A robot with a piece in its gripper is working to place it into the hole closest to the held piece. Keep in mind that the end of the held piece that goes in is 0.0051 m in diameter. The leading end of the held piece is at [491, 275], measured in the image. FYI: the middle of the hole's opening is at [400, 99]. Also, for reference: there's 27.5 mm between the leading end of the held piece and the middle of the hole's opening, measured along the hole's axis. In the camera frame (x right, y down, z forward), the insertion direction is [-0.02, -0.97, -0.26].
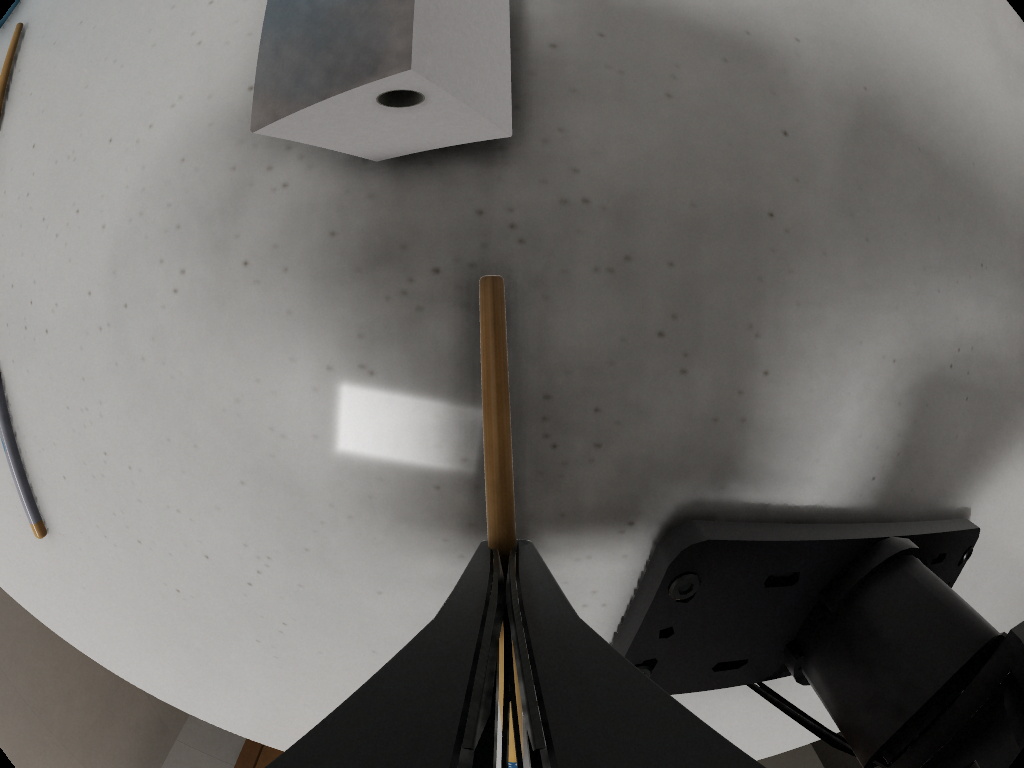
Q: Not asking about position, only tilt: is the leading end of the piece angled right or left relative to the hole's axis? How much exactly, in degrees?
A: left, 0.7 degrees
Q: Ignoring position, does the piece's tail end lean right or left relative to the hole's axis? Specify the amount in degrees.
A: right, 0.7 degrees
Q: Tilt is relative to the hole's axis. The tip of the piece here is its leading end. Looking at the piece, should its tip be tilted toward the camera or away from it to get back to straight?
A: away
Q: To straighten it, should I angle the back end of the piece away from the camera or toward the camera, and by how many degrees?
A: Toward the camera, 2.3 degrees
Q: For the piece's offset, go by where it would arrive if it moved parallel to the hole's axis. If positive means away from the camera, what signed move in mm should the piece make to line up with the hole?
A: -11 mm
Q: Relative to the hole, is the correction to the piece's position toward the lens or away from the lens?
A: Toward the lens
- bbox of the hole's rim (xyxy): [378, 90, 423, 106]
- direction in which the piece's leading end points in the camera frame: [-0.02, -0.95, -0.30]
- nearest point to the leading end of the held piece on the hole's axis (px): [402, 280]
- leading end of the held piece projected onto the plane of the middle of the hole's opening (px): [488, 119]
